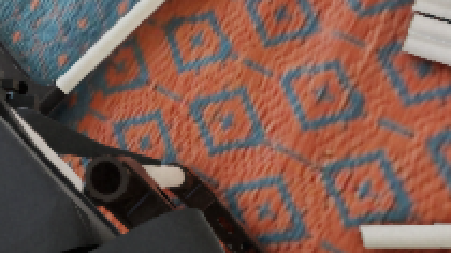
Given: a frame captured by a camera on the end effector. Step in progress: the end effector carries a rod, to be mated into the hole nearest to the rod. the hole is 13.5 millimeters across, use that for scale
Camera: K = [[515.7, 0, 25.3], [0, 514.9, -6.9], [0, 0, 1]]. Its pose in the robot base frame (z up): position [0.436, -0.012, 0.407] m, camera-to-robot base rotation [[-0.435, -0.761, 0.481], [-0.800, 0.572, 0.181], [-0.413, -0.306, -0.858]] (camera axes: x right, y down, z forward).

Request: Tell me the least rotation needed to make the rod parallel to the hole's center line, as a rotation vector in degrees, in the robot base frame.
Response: [-7, -18, 0]
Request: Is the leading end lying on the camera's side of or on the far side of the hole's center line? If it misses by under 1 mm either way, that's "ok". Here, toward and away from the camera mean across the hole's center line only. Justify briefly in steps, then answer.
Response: Leading end at (66, 188), hole at (105, 177)
Gap along the axis ≈ 26.1 mm
Pushed straight in, it lands at (87, 187)
Its miss has a component of 19.2 px away from the camera
Scale that way ≈ 2.22 px/mm
Offset = 19.2 / 2.22 = 8.6 mm
Answer: far side
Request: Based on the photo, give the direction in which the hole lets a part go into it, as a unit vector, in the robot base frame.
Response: [0.00, 0.00, -1.00]
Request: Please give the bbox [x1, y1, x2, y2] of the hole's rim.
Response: [90, 161, 121, 194]
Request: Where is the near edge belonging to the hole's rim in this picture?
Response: (121, 177)
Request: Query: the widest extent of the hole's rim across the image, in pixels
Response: 34
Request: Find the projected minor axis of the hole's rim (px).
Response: 30
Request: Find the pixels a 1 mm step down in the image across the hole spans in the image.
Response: 2.5
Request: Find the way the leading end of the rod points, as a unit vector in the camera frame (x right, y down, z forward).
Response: [0.42, 0.60, 0.68]
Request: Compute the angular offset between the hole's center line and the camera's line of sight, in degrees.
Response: 16
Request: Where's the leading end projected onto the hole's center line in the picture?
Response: (86, 177)
